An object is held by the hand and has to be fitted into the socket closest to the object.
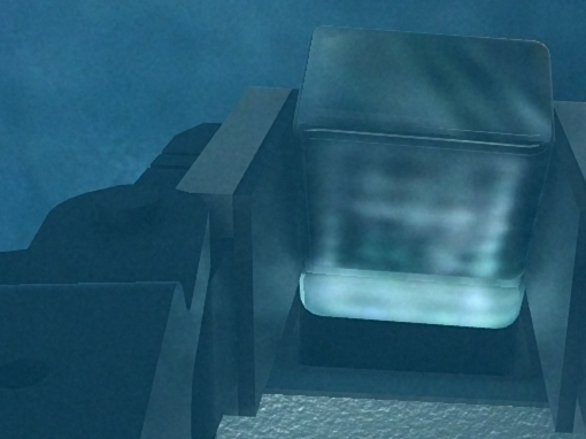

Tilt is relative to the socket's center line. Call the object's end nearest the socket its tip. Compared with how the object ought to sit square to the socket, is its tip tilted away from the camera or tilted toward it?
Away from the camera
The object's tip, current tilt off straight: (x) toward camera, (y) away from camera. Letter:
y
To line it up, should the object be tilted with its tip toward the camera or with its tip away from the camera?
Tilt it 29° with its tip toward the camera.
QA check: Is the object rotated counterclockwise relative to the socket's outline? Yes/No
No
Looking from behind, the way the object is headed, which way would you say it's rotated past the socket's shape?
Clockwise.
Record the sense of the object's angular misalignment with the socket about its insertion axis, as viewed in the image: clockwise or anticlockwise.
clockwise
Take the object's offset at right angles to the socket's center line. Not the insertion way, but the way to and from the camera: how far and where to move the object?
4.2 mm farther from the camera
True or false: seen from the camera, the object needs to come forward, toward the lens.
False
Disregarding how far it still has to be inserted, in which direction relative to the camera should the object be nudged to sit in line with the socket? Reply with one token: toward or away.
away
